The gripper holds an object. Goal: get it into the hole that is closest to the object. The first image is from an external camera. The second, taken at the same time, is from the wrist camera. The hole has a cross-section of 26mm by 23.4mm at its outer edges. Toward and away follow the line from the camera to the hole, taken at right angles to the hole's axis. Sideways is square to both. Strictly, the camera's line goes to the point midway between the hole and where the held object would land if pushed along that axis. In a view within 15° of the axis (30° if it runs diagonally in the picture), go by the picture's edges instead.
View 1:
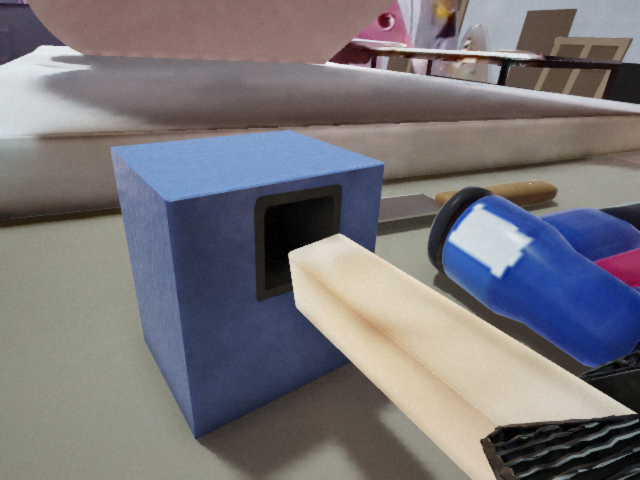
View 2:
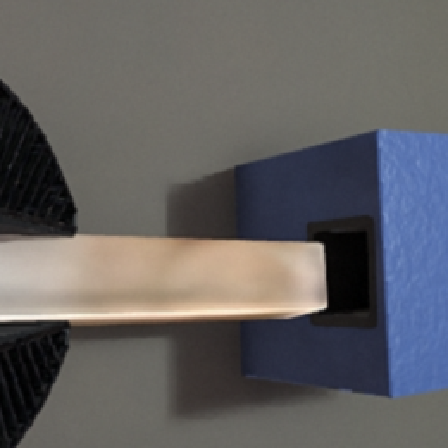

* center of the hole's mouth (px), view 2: (340, 272)
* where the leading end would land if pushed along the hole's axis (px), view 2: (327, 279)

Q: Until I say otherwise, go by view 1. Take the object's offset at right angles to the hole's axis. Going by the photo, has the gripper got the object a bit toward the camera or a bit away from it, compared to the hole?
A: A bit away from the camera, 5.7 mm.

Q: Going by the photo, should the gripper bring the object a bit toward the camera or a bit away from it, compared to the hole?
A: A bit toward the camera, 5.7 mm.
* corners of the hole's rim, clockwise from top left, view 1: (263, 207), (334, 193), (329, 270), (265, 291)
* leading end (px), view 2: (307, 281)
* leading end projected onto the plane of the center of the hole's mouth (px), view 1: (304, 260)
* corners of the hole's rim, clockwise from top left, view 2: (312, 232), (366, 226), (371, 317), (315, 315)
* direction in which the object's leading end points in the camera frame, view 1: [-0.54, -0.39, 0.75]
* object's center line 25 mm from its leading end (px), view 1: (372, 314)
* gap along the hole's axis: 6.3 mm

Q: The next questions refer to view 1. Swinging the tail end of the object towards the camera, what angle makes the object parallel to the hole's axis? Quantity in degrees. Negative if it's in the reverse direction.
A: -2

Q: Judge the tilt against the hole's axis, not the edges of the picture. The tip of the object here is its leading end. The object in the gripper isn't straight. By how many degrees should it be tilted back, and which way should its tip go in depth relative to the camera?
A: 2°, tip toward the camera

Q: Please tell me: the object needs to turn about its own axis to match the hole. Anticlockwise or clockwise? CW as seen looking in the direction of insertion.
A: clockwise
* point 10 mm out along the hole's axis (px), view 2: (309, 274)
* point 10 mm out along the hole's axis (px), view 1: (320, 255)

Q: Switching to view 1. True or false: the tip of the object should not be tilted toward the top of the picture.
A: True
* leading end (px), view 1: (317, 269)
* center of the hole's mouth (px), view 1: (300, 242)

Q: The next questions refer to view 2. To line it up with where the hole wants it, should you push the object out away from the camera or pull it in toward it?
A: Pull in
